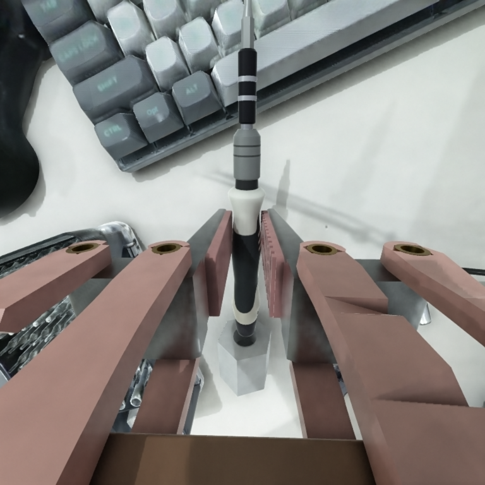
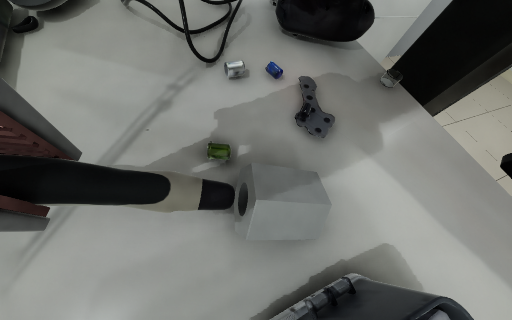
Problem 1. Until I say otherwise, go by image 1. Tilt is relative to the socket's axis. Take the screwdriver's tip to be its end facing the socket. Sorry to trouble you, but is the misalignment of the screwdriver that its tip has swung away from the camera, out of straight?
Yes
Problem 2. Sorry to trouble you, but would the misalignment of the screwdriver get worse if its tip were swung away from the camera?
Yes
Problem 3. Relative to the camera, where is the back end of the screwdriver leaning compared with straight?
Toward the camera
